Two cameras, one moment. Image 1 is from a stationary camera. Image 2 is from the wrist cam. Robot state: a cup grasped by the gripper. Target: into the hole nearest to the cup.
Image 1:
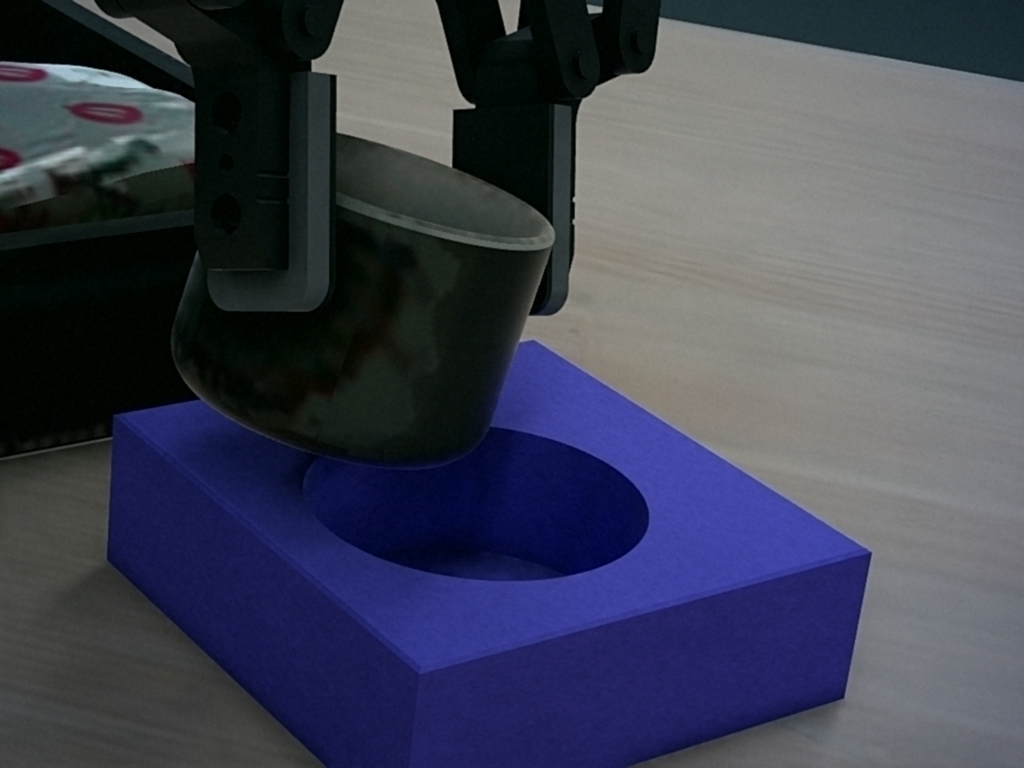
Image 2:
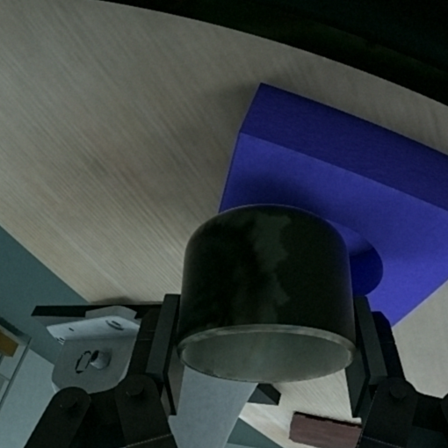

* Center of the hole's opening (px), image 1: (477, 497)
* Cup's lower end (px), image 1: (320, 412)
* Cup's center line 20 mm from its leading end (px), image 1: (354, 307)
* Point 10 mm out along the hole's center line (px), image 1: (483, 446)
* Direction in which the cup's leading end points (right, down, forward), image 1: [-0.31, 0.91, 0.26]
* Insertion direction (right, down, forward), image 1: [-0.11, 0.91, 0.40]
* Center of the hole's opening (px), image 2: (310, 264)
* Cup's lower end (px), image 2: (266, 244)
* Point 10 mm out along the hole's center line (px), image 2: (305, 284)
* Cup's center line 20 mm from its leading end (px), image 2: (266, 293)
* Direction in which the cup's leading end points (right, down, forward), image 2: [0.04, -0.86, 0.51]
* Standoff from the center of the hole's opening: 11.7 mm
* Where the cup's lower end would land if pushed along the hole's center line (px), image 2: (273, 219)
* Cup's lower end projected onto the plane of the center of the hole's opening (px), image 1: (315, 472)
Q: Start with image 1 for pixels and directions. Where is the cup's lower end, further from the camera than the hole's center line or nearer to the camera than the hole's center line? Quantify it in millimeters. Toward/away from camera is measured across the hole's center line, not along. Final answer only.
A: Further, 3.5 mm
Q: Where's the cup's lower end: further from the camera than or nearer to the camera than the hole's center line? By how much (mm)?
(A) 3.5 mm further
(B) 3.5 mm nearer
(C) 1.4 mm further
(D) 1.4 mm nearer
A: A
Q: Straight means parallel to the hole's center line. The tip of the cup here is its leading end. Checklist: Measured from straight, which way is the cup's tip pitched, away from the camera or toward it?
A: The tip is pitched 8° toward the camera.
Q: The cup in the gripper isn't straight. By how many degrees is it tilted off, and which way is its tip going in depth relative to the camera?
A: 8°, tip toward the camera
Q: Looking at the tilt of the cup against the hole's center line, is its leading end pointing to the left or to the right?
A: Left
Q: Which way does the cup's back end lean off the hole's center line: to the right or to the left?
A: Right
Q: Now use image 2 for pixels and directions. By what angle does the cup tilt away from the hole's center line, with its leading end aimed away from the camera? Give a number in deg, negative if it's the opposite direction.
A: -3
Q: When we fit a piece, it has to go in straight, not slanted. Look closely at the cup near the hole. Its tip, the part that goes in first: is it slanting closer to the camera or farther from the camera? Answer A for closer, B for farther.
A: A
